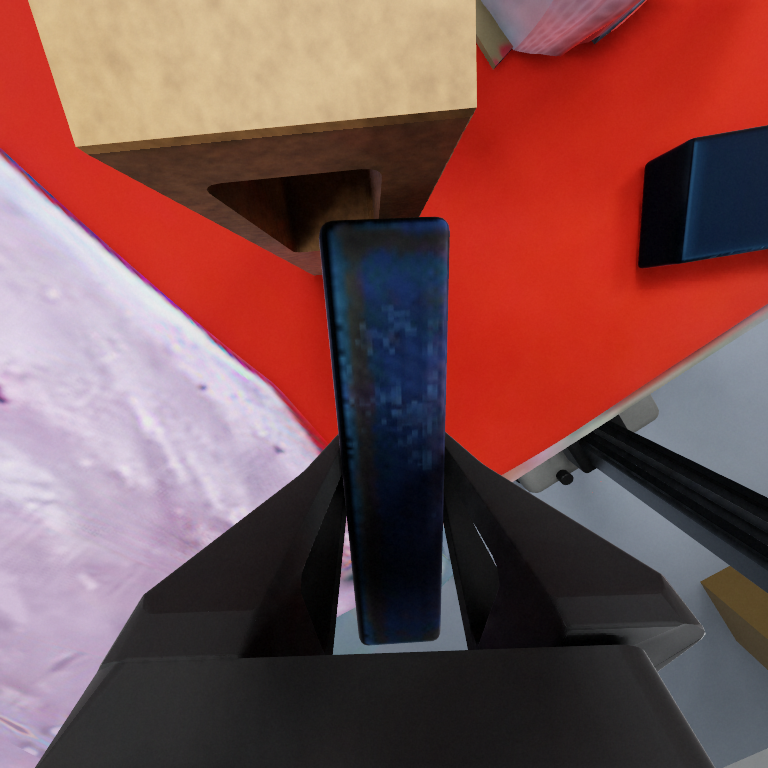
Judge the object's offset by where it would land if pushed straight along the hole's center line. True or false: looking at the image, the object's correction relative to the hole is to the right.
False
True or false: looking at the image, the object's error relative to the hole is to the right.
True
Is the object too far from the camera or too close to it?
Too far from the camera, by 8.2 mm.
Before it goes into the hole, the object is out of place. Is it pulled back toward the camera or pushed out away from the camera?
Pushed out
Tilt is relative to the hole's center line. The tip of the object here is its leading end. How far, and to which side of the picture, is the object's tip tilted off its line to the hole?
3.2° to the right
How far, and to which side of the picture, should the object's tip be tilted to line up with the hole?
3.2° to the left
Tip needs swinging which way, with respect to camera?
Away from the camera.
